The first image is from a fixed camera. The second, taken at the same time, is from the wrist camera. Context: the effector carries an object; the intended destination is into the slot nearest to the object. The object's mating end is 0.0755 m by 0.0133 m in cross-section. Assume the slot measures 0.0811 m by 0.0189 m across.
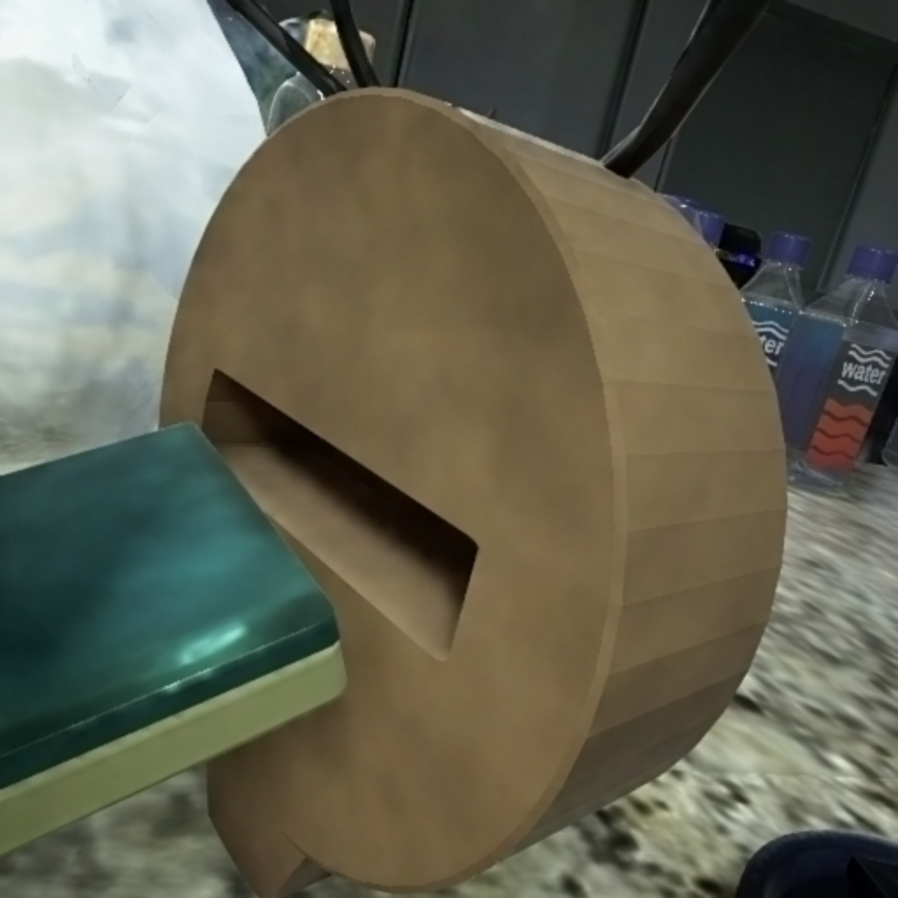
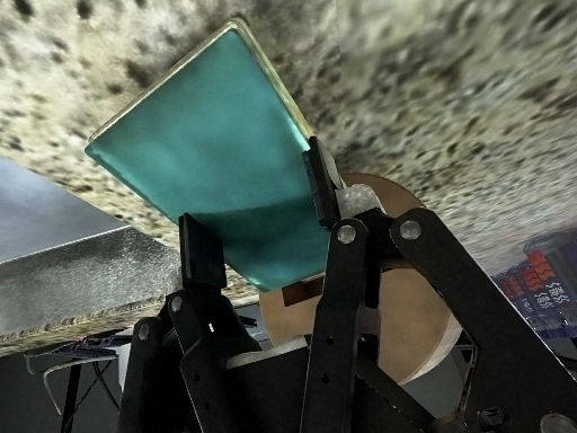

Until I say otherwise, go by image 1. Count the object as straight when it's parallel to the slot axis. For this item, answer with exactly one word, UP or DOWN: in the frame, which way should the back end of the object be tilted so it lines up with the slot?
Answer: UP
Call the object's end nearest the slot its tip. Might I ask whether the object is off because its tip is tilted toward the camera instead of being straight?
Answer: Yes
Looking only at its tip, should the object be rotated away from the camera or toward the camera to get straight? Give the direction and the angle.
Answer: Away from the camera, 18.3°
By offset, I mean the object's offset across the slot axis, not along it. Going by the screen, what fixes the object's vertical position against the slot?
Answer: Bring it higher
